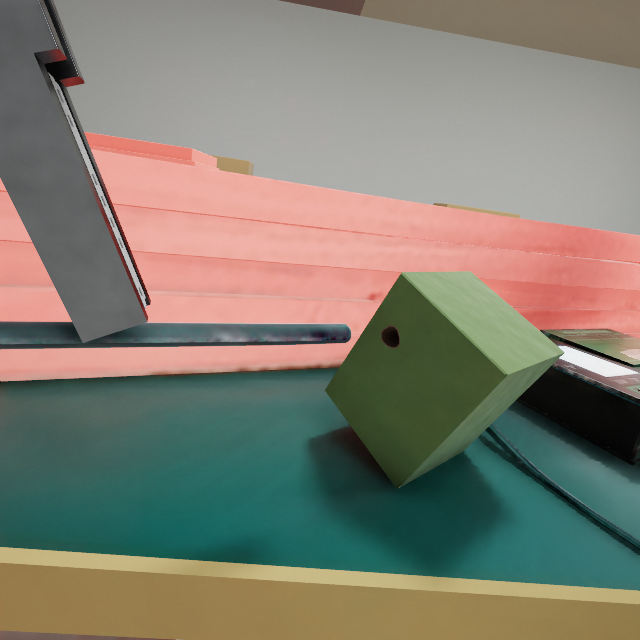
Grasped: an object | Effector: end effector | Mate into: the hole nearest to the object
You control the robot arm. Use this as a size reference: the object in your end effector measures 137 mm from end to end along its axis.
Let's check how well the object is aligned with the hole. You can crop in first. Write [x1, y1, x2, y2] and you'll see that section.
[240, 220, 470, 450]
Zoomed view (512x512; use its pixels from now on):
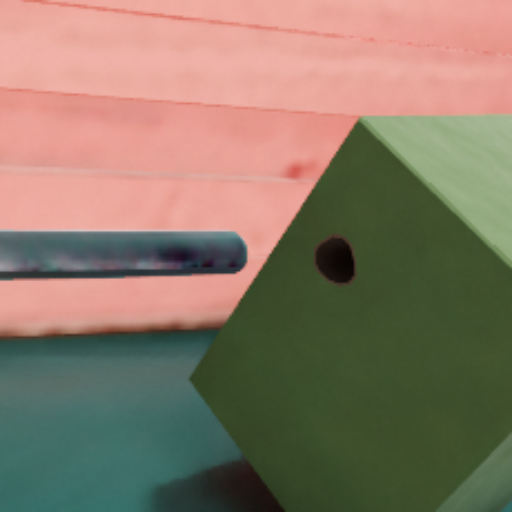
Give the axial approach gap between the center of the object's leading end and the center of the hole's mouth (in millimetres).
28 mm
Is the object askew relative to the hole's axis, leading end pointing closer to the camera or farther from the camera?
closer
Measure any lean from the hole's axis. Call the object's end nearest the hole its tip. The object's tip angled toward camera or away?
toward
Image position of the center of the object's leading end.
(239, 252)
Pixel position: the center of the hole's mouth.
(334, 262)
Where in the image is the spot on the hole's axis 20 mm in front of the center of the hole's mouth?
(244, 278)
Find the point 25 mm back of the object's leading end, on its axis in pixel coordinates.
(57, 253)
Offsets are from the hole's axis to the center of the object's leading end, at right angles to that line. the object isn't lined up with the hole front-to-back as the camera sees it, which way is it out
forward, toward the camera
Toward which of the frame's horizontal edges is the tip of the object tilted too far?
Toward the bottom edge
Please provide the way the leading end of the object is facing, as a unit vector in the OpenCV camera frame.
[0.84, 0.01, 0.54]
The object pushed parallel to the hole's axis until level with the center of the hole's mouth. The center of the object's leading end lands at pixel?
(372, 232)
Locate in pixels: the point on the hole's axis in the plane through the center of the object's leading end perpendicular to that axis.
(202, 286)
